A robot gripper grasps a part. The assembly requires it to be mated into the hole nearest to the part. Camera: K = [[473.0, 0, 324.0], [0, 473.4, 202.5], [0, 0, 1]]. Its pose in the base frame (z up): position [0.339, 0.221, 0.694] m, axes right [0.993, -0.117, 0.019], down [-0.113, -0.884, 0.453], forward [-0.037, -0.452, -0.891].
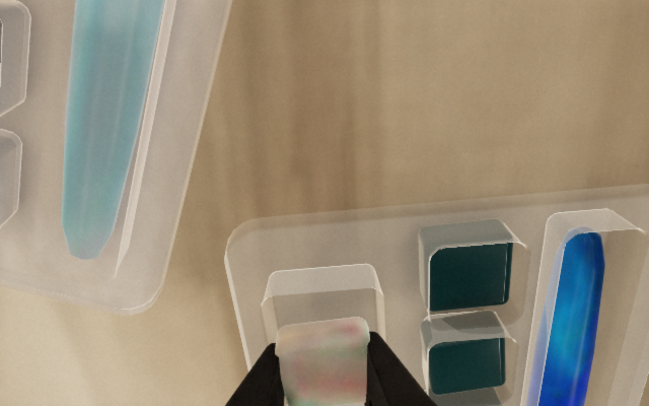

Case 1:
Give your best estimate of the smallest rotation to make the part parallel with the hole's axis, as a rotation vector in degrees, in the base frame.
[2, 0, 0]
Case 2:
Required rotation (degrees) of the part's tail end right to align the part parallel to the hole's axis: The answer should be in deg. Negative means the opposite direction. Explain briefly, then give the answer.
Leading end at (326, 348)
10 mm back along its center line: (327, 380)
If it were straight, that would be at (327, 381)
The difference has a component of 0.3 px left
At about 4.57 px/mm, that's 0.3 / 4.57 = 0.1 mm
Its tail end leans asin(0.1 / 10) = 1° that way, so its leading end points right
Answer: 1
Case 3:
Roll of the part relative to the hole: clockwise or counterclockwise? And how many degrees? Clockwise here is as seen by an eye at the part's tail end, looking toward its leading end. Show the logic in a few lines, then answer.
Across its leading end, its midline runs from (283, 353) to (369, 343)
Matched to the hole, that would run from (283, 351) to (369, 344)
So it's rolled about 3° counterclockwise
Answer: counterclockwise, 3°
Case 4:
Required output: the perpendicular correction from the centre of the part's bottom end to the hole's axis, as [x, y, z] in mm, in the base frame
[0.1, 0.3, 0.0]
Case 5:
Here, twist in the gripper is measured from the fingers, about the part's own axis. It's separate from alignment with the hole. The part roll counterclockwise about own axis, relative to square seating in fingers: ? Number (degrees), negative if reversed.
7
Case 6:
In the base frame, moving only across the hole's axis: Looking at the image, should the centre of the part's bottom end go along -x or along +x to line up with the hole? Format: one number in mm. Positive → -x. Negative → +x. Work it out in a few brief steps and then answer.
Move right ≈ 0.1 mm, along [1.00, -0.09, 0.00]
Move to the far side ≈ -0.3 mm, along [-0.09, -1.00, 0.00]
x: 0.1 × 1.0 + -0.3 × -0.09 = 0.1 mm
Answer: -0.1
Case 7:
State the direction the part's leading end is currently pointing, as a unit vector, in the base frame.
[0.00, -0.04, -1.00]
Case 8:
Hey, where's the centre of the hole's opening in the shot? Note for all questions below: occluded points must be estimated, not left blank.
(326, 337)
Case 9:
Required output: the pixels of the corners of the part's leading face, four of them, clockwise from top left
(276, 322), (365, 311), (373, 372), (290, 381)
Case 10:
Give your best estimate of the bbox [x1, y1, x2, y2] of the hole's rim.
[258, 288, 387, 382]
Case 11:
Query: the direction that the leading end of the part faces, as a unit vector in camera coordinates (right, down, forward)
[-0.01, -0.42, 0.91]
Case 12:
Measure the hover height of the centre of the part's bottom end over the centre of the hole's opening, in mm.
3.1 mm
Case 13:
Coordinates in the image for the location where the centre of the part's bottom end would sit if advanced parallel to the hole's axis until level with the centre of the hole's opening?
(326, 338)
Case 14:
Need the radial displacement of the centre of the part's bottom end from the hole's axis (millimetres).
0.3 mm
